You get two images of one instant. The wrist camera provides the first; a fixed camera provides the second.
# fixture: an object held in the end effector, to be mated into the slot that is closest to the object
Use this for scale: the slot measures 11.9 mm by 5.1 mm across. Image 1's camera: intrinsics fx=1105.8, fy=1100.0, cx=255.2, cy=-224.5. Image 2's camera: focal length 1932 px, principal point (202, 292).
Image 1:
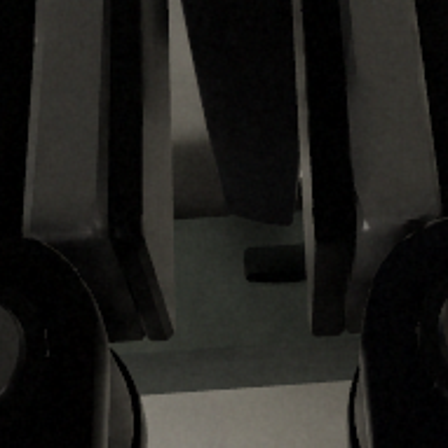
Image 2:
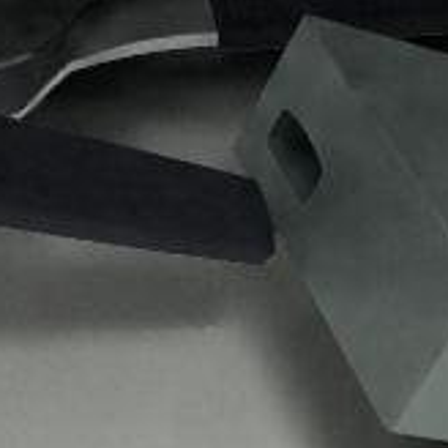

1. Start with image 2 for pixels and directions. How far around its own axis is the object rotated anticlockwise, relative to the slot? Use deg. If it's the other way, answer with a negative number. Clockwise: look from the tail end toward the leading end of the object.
-16
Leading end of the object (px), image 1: (261, 212)
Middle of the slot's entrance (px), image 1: (286, 263)
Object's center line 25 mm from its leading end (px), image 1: (256, 146)
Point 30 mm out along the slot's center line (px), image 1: (284, 189)
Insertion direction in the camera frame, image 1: [0.03, 0.64, 0.77]
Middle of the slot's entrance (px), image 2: (295, 154)
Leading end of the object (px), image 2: (267, 223)
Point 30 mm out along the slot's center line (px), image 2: (33, 91)
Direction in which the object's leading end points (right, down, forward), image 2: [0.85, 0.16, 0.50]
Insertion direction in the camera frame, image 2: [0.85, 0.16, 0.50]
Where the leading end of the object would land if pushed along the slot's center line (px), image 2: (274, 225)
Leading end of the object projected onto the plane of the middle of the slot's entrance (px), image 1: (261, 214)
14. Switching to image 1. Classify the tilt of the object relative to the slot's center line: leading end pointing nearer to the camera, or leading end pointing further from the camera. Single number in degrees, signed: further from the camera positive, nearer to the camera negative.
0
